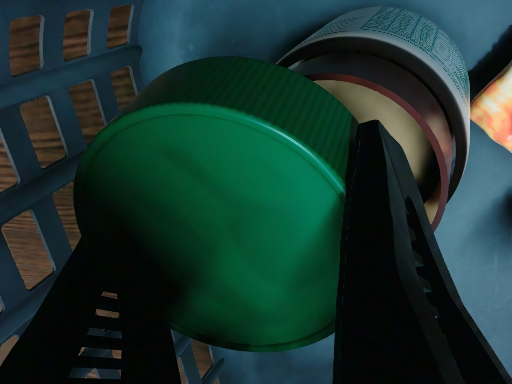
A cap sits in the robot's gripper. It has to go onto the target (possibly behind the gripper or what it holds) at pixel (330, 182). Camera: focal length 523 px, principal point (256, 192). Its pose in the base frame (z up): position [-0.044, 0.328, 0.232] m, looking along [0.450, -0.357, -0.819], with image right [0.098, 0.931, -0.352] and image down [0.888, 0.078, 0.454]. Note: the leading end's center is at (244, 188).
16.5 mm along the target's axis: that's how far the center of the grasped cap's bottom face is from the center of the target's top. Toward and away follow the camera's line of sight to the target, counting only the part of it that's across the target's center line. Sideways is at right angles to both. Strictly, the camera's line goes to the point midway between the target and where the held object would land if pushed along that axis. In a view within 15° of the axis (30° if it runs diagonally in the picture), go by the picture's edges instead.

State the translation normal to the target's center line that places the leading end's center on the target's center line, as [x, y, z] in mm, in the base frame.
[5.1, 17.6, 0.0]

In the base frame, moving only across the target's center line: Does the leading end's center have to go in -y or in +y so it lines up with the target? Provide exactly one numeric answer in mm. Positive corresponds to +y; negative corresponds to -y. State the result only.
17.6

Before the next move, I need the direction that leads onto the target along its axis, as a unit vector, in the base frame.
[0.00, 0.00, -1.00]

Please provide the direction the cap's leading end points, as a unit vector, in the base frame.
[-0.11, -0.07, -0.99]

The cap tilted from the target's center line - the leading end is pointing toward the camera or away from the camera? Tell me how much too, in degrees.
toward, 3°

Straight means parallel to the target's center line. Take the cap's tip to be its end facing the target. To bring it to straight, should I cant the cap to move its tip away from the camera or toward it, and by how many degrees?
Tip away from the camera, 3°

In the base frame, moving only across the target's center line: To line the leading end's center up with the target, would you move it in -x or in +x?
+x

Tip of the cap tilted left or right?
Left

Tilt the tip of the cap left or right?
Right

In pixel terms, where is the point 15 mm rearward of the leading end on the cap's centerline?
(225, 225)

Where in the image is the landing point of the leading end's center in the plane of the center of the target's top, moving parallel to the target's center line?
(266, 161)

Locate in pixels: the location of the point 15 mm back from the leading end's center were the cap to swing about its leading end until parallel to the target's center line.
(220, 218)

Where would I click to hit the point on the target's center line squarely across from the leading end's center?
(314, 212)
